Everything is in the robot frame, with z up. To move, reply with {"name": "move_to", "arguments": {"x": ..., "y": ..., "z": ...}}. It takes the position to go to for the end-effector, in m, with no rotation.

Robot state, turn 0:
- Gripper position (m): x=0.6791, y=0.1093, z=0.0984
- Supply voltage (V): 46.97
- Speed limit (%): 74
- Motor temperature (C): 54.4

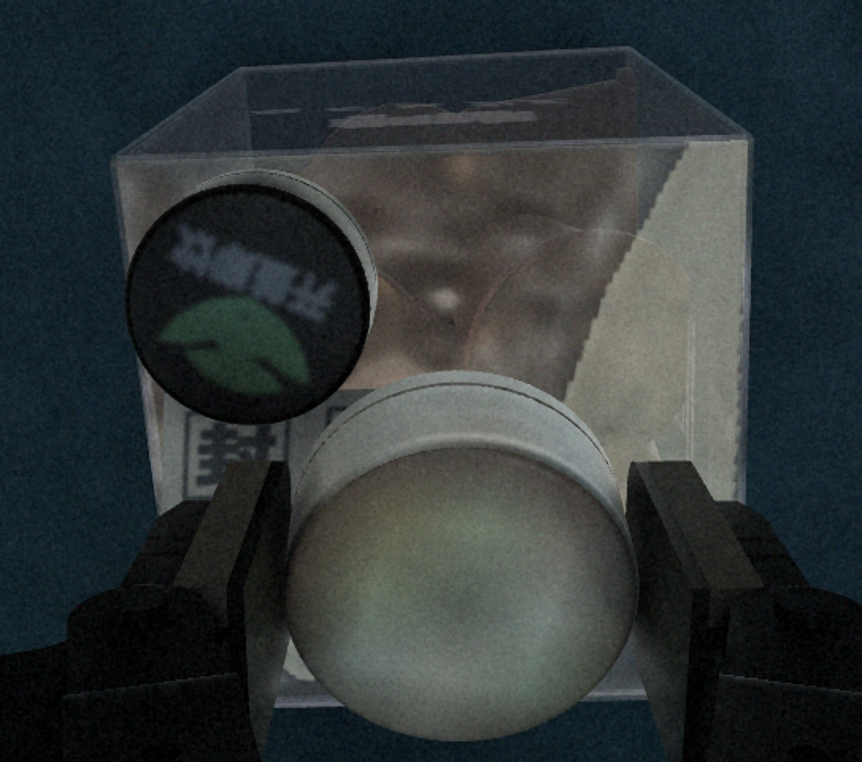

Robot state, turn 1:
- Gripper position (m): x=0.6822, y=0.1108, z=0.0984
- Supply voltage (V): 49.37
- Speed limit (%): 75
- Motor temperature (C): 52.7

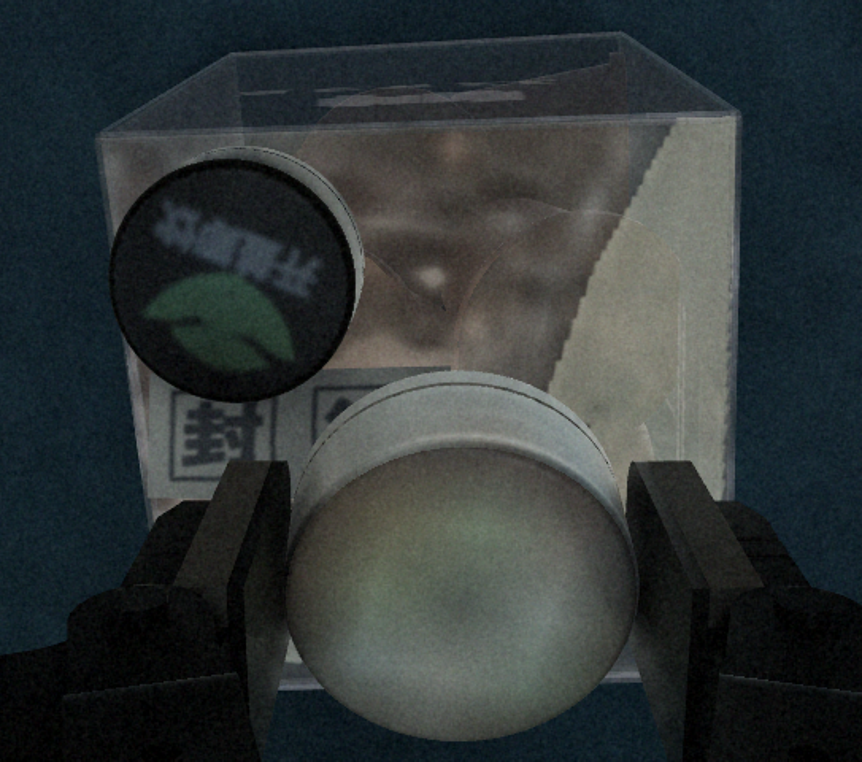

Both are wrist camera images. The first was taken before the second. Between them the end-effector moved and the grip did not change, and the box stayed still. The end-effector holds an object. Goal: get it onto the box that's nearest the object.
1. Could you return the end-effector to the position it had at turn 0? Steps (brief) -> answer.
Now at x=0.6822, y=0.1108, z=0.0984
Move by x=-0.0031, y=-0.0015, z=0.0000
x: 0.6822 - 0.0031 = 0.6791
y: 0.1108 - 0.0015 = 0.1093
z: 0.0984 + 0.0000 = 0.0984
=> {"name": "move_to", "arguments": {"x": 0.6791, "y": 0.1093, "z": 0.0984}}
